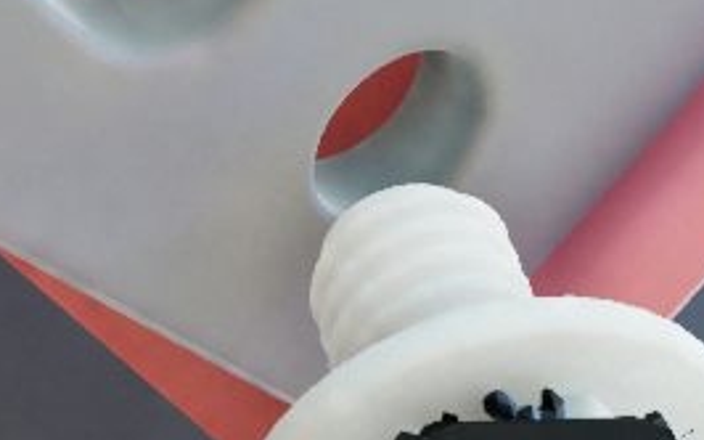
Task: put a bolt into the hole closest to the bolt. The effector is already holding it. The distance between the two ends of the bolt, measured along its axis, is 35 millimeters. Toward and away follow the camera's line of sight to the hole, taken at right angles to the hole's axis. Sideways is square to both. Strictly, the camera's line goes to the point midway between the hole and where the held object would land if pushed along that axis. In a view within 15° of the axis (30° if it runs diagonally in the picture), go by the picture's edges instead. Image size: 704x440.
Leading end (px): (406, 249)
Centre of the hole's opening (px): (402, 140)
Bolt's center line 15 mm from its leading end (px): (460, 396)
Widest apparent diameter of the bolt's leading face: 186 px
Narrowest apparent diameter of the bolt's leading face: 130 px
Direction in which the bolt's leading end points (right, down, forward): [-0.26, -0.65, 0.72]
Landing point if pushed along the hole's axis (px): (336, 178)
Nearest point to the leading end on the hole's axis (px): (474, 208)

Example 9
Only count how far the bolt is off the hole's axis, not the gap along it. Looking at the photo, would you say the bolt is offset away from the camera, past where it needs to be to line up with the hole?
No

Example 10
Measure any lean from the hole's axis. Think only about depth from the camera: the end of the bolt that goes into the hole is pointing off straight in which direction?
Away from the camera

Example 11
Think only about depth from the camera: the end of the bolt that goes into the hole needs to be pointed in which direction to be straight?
Toward the camera
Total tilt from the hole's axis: 19.7°
